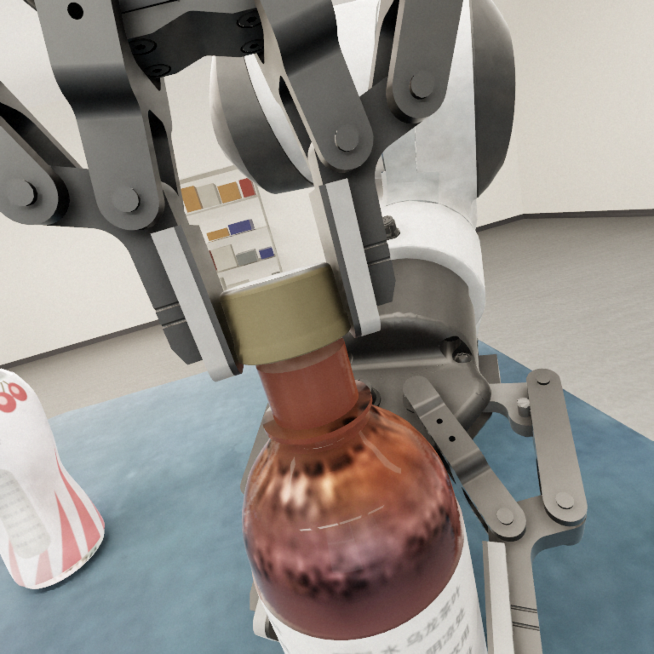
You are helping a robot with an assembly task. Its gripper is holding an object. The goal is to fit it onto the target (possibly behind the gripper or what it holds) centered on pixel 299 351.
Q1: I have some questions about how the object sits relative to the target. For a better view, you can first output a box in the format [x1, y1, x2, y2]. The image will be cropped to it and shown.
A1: [230, 240, 410, 420]
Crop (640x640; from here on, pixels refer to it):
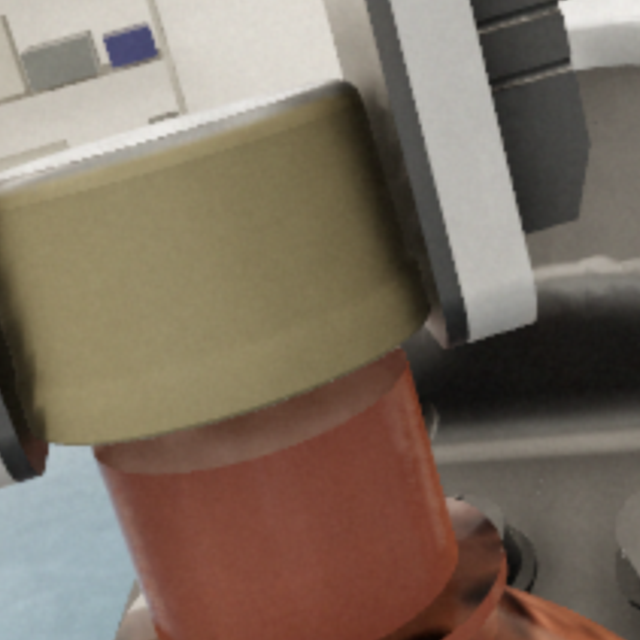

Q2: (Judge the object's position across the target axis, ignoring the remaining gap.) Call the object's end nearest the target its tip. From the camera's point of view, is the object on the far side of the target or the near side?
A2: The near side

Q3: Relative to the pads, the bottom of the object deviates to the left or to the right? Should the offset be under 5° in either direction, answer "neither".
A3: neither

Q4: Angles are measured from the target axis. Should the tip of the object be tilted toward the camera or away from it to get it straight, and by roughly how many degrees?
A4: Away from the camera, 5°

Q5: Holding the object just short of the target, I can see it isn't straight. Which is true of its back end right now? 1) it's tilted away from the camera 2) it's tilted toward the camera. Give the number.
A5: 1

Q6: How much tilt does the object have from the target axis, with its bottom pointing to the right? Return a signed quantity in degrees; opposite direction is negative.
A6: 0

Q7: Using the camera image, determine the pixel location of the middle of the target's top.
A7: (248, 396)

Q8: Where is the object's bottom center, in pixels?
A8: (231, 364)

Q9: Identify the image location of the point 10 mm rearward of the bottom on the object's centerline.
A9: (192, 236)

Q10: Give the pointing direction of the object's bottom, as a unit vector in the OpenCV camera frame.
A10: [0.27, 0.94, 0.20]

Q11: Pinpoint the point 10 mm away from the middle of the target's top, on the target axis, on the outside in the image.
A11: (211, 275)

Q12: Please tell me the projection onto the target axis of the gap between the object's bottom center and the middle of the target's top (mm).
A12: 3.7

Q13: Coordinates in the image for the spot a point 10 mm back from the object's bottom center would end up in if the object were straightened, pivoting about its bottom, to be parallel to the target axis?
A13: (192, 238)

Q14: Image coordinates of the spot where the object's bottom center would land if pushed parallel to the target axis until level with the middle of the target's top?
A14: (245, 408)
